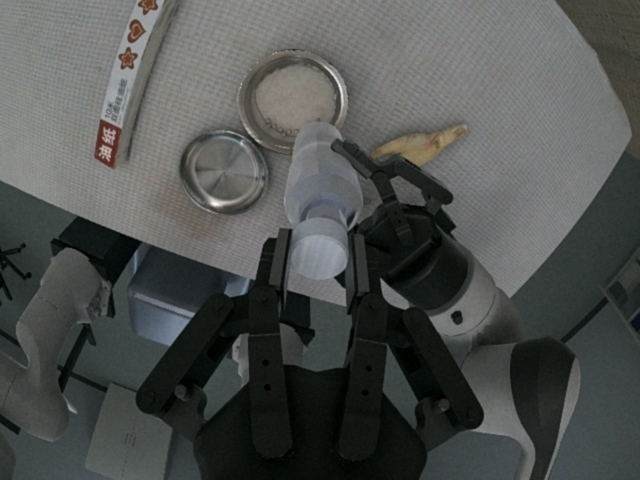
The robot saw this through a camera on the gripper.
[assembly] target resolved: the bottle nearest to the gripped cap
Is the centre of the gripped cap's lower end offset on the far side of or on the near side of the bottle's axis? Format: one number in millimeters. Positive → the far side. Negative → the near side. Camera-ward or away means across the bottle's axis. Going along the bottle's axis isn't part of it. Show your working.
Leading end at [319, 240], bottle at [326, 233]
Gap along the axis ≈ 9.6 mm
Pushed straight on, it lands at [319, 230]
Its miss has a component of 3.5 px to the near side
Scale that way ≈ 1.39 px/mm
Offset = 3.5 / 1.39 = 2.5 mm
=> -2.5
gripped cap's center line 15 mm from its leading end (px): [319, 258]
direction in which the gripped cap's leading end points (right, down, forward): [0.03, -0.63, 0.77]
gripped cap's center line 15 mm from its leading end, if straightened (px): [320, 257]
